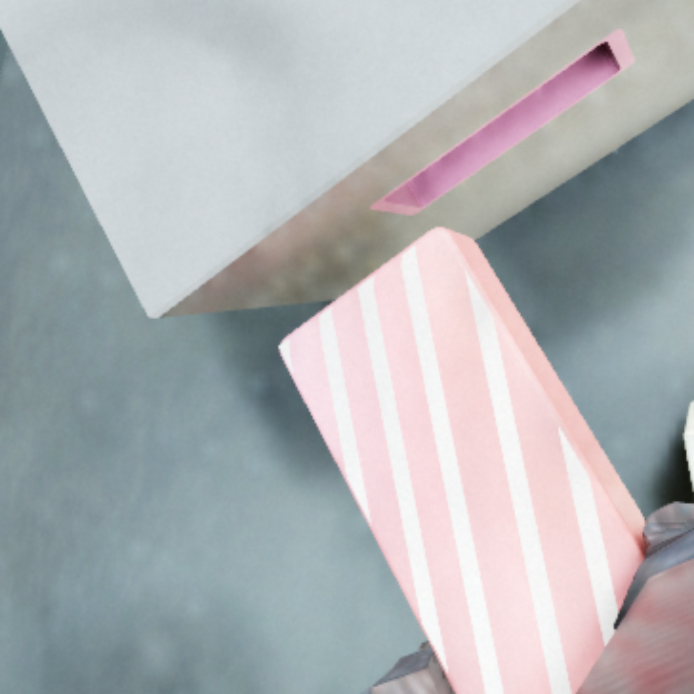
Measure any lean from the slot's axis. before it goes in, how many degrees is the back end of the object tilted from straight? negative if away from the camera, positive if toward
+6.7°

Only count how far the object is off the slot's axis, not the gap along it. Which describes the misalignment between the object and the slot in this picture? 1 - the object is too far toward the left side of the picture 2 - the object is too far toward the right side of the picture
1

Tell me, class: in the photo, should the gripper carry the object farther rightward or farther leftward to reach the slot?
It should carry it farther rightward.
